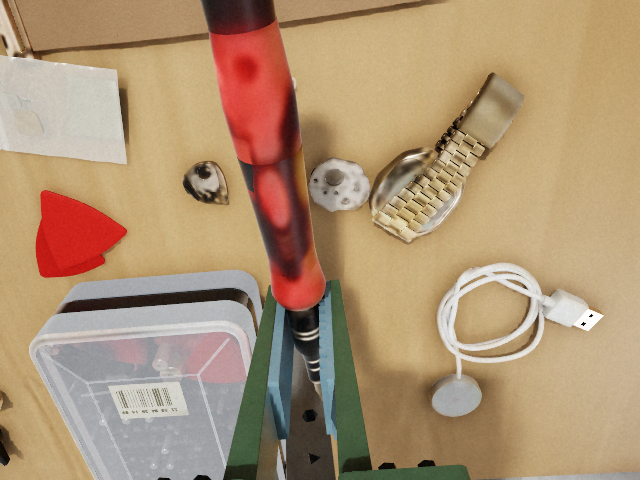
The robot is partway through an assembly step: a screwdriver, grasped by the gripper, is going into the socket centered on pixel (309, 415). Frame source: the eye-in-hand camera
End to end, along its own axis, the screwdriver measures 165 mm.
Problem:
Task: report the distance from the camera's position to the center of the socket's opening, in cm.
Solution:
20.7 cm
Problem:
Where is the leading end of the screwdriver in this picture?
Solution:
(323, 401)
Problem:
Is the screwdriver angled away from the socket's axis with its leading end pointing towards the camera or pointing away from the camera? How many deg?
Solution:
Away, 11 deg
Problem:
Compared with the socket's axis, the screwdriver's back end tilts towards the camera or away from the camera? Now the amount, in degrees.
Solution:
Towards, 11 deg
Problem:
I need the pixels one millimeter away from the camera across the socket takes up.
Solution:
2.0
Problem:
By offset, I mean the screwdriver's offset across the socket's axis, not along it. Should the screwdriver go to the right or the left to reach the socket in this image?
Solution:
The left
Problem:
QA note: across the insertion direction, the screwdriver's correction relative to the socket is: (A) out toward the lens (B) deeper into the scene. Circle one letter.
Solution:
A
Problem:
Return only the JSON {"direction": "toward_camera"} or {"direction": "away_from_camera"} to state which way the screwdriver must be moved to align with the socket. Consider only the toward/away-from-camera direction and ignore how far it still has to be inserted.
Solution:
{"direction": "toward_camera"}
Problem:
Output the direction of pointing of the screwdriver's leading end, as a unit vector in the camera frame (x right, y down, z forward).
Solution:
[0.12, 0.75, 0.65]
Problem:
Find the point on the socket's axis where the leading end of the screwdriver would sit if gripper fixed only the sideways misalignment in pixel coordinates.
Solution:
(308, 411)
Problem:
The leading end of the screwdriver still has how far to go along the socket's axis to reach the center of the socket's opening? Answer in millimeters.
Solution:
2.6 mm
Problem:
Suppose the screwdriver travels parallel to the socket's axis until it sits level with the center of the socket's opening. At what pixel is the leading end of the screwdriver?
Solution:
(324, 405)
